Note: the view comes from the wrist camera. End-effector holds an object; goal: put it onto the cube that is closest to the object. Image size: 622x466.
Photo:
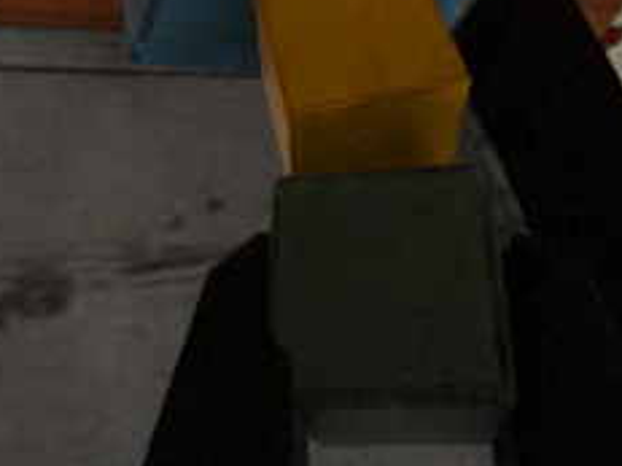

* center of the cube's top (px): (377, 149)
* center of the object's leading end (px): (392, 209)
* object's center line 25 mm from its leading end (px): (399, 396)
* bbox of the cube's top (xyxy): [286, 78, 474, 212]
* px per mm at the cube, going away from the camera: 3.2
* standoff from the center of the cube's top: 11.1 mm
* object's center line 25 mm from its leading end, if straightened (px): (450, 386)
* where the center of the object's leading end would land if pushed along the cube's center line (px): (371, 146)
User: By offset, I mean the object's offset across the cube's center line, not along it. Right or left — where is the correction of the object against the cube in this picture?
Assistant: Right
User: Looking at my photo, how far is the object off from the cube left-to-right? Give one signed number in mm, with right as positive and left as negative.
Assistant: -0.8 mm
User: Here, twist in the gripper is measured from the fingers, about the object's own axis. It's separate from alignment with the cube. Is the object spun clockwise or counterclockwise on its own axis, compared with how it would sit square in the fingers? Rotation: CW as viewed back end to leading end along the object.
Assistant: counterclockwise
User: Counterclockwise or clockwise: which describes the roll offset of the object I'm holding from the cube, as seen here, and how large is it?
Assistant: Counterclockwise, 12°.
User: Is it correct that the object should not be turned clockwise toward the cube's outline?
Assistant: No
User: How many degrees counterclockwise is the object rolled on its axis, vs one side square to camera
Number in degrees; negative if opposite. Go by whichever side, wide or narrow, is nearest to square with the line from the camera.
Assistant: 7
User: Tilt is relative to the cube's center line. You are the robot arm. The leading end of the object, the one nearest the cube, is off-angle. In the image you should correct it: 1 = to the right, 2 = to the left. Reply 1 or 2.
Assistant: 2
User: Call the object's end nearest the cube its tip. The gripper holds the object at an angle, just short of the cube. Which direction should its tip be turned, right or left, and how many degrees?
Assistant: Left, 15 degrees
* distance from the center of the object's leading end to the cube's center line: 1.9 mm
